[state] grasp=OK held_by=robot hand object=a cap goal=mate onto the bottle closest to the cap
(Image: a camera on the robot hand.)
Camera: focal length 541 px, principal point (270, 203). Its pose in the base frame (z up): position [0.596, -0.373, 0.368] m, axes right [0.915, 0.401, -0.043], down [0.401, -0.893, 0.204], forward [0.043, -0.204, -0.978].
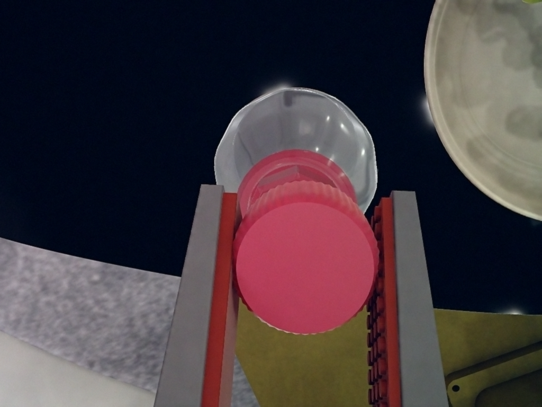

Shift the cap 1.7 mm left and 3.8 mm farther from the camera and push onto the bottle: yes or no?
No. That move goes the wrong way. Move the cap 1.7 mm left and 3.8 mm closer to the camera. Then guide it straight on.
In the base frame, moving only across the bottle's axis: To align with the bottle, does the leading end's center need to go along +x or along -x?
-x
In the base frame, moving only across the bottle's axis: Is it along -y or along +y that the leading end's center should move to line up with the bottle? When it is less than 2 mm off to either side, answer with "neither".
+y
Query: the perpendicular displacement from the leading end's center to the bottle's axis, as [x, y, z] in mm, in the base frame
[-3.3, 2.7, 0.0]
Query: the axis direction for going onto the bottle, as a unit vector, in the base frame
[0.00, 0.00, -1.00]
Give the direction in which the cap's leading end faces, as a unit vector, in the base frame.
[0.01, 0.00, -1.00]
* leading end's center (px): (304, 246)
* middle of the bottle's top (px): (295, 226)
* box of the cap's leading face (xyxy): [237, 180, 372, 310]
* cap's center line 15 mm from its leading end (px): (304, 268)
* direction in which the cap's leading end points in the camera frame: [0.06, -0.20, 0.98]
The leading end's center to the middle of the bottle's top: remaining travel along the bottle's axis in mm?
Can't tell exactly from nearly end-on: about 0 to 12 mm. A look from the side would help.
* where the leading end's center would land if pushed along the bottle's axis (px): (303, 242)
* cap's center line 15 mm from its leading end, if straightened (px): (305, 268)
